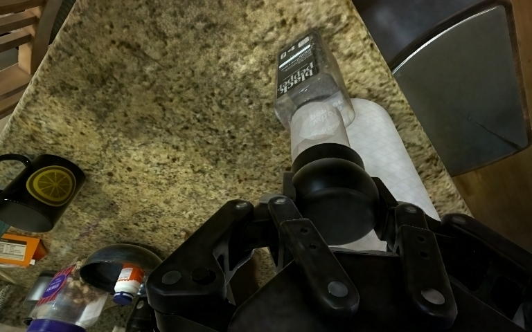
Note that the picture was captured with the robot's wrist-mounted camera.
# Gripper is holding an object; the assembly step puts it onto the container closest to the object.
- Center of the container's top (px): [321, 157]
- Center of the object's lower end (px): [326, 172]
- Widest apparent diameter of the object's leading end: 73 px
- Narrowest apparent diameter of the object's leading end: 55 px
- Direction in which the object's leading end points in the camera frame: [0.09, -0.61, 0.79]
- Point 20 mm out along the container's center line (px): [324, 178]
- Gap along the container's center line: 14.7 mm
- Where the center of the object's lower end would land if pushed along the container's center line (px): [324, 157]
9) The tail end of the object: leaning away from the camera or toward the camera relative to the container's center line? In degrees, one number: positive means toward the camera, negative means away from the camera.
6
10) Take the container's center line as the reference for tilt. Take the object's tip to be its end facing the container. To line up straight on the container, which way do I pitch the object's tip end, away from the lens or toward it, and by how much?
Toward the lens, 6°
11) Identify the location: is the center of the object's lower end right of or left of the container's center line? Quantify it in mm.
2.1 mm right
